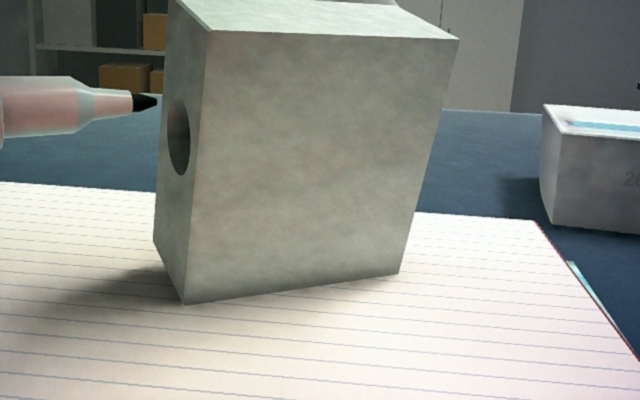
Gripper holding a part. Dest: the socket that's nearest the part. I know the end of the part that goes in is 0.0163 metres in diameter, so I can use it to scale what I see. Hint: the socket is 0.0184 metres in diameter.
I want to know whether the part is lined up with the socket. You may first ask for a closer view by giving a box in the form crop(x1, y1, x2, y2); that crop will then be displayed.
crop(0, 0, 310, 310)
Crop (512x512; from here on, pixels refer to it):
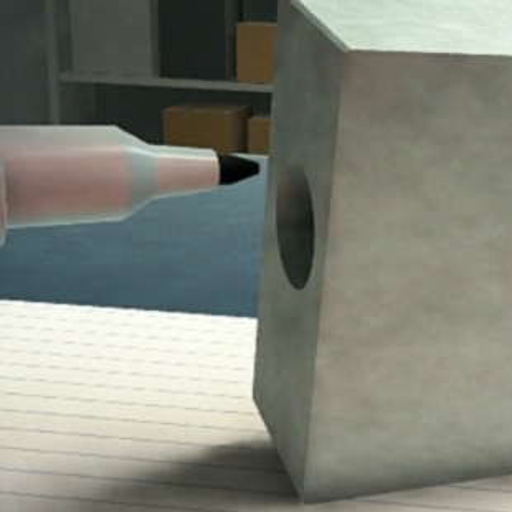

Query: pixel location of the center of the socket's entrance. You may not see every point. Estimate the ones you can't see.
(294, 224)

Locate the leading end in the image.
(258, 168)

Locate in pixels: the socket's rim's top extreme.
(291, 157)

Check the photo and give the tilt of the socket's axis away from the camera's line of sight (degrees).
74°

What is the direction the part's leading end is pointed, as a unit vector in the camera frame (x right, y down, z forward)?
[0.85, -0.11, 0.52]

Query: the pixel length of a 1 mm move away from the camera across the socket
2.1

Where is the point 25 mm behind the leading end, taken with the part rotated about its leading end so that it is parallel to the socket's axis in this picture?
(54, 170)

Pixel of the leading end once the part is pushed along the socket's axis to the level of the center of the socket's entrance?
(304, 167)

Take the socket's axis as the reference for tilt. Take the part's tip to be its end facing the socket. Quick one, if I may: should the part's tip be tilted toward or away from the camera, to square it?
Toward

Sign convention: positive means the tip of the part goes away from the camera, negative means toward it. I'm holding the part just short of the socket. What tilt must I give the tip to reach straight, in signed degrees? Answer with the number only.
-4

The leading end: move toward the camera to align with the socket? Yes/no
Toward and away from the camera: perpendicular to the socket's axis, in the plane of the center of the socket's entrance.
No

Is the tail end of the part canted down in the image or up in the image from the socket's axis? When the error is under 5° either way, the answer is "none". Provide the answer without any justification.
none
